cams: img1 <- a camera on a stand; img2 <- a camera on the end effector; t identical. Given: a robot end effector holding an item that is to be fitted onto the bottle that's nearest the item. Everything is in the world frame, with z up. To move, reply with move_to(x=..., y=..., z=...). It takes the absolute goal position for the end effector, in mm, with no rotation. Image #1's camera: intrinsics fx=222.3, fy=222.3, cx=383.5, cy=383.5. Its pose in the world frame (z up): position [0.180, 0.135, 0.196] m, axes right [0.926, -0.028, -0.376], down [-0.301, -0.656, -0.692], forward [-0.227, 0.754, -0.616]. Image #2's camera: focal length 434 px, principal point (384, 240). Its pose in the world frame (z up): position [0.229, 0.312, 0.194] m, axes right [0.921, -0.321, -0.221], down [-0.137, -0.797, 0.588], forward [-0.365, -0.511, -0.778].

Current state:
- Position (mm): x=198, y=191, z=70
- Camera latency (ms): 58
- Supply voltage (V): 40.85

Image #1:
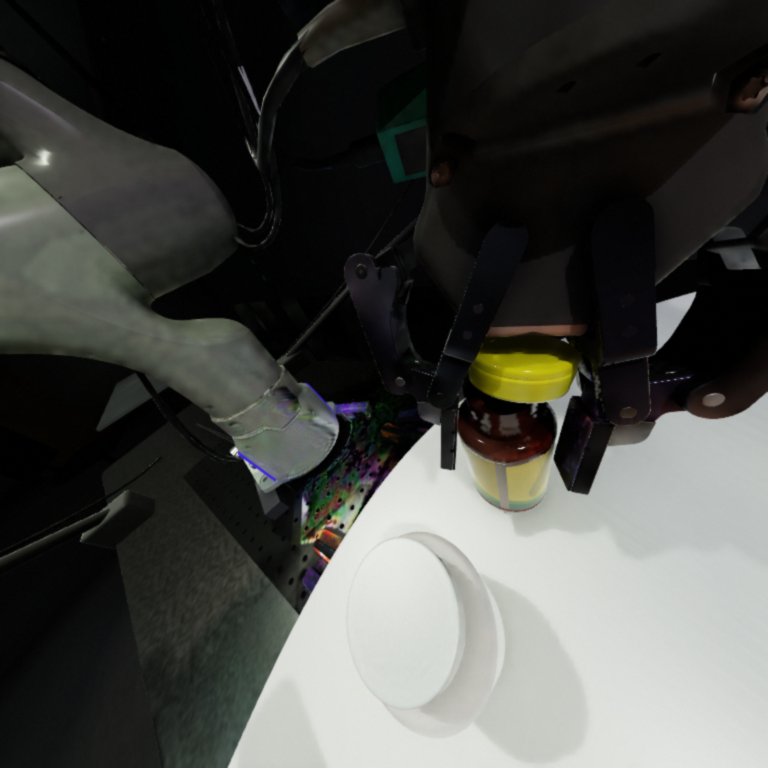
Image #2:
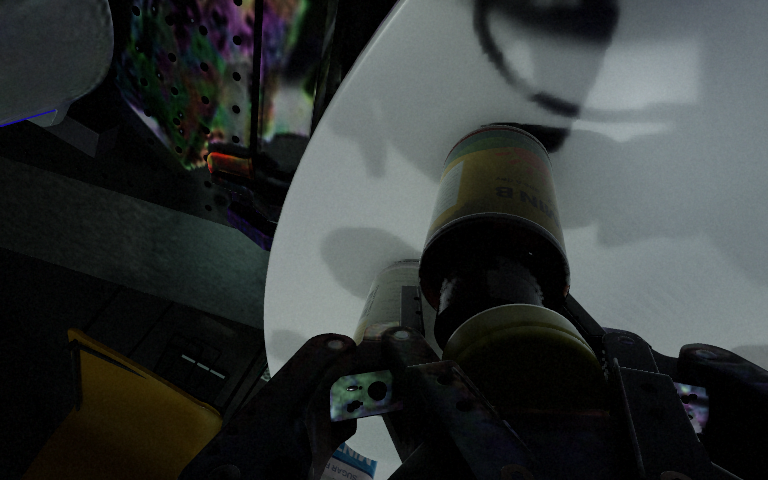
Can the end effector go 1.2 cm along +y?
move_to(x=198, y=203, z=70)
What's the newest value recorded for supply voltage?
40.85 V
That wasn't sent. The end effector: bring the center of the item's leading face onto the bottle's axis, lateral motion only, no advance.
move_to(x=192, y=194, z=70)
